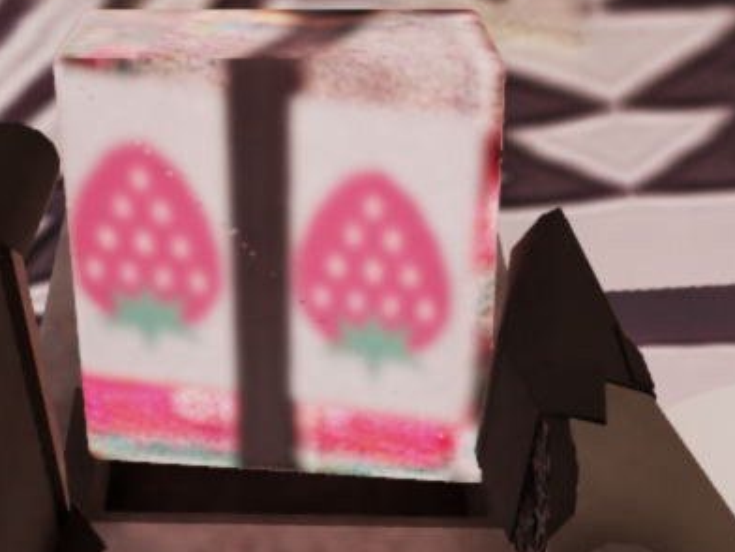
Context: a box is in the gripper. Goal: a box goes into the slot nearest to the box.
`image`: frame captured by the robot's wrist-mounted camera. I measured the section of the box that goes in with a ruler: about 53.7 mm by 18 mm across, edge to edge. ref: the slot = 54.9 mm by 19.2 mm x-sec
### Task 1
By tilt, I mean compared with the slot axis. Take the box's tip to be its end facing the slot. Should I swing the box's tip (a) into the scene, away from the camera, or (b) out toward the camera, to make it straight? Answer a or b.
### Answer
a
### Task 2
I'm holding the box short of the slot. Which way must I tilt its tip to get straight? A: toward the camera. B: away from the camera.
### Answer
B
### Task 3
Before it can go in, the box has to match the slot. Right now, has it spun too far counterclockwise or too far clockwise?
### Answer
clockwise
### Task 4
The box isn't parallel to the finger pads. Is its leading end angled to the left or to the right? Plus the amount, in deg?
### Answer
4° left
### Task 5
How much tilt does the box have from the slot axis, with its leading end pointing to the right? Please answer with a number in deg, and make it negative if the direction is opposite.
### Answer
-2
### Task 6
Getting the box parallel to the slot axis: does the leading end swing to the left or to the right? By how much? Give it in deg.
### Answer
2° right
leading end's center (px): (286, 429)
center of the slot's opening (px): (286, 453)
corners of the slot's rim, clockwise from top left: (105, 396), (469, 401), (489, 517), (88, 511)
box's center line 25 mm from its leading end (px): (296, 276)
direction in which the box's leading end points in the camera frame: [-0.03, 0.91, 0.41]
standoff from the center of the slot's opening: 0.0056 m
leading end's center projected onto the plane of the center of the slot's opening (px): (285, 452)
